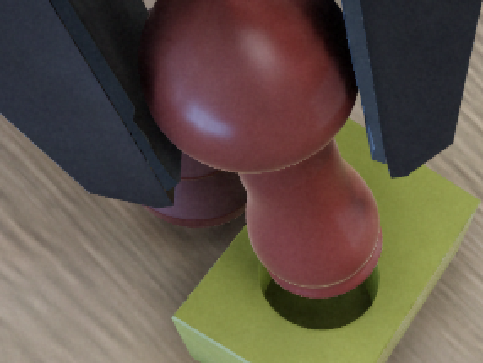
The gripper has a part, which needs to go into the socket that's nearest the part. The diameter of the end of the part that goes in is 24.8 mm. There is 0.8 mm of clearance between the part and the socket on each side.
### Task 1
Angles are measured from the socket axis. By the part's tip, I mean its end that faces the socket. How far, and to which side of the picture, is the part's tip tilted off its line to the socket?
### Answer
13° to the right

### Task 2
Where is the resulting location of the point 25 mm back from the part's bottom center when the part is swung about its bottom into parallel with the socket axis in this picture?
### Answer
(326,169)

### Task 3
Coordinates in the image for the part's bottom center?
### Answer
(322,244)

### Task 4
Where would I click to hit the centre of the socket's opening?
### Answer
(320,273)

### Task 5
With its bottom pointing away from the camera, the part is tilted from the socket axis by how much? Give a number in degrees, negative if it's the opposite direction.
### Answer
0

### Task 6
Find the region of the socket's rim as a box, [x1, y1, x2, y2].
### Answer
[258, 220, 379, 329]

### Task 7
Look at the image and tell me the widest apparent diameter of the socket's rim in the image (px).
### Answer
122

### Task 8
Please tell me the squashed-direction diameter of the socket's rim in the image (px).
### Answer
108

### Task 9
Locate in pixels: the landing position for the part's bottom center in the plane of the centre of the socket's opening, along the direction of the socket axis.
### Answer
(321,273)

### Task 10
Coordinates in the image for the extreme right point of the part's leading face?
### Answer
(383,243)

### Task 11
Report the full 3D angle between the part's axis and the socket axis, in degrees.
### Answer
13
